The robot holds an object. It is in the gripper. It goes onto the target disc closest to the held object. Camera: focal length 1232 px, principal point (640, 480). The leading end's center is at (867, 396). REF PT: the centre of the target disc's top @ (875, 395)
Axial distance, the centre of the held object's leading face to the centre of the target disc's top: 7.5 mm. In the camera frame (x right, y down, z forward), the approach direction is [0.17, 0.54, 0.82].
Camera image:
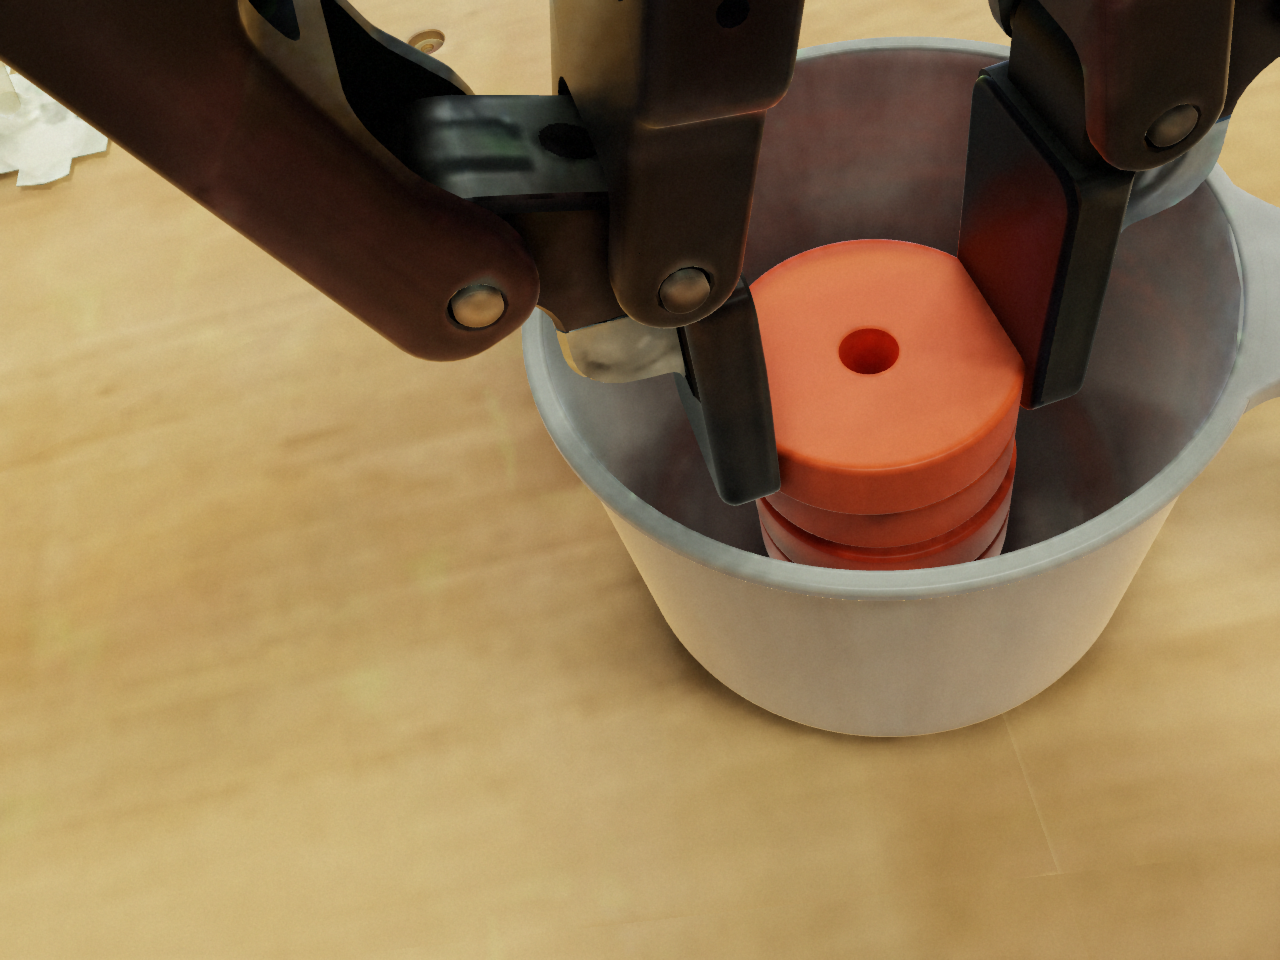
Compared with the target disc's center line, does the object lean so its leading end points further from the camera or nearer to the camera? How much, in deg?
1.2 degrees nearer

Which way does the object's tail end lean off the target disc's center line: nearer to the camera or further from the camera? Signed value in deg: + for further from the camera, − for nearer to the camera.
1.2

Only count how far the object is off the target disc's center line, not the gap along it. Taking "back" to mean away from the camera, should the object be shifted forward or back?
back

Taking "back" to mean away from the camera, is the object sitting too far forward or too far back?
too far forward

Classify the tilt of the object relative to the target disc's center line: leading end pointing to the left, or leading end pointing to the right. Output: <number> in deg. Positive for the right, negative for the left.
-0.9

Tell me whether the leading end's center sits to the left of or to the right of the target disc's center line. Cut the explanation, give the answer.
Left

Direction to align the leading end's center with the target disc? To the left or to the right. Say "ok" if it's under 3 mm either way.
ok

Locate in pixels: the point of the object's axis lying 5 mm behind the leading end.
(867, 372)

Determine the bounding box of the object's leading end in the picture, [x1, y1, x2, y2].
[722, 289, 1018, 518]

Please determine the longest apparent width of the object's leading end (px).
296

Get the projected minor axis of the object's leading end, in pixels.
230

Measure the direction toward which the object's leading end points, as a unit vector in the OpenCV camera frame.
[0.15, 0.56, 0.81]

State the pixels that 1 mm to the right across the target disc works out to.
7.5

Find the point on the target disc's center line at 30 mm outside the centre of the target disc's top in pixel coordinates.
(873, 240)

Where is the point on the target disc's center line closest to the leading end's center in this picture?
(875, 361)

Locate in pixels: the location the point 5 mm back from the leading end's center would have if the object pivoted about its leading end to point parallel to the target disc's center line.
(866, 372)

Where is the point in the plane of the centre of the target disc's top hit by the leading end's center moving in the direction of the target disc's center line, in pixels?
(868, 430)
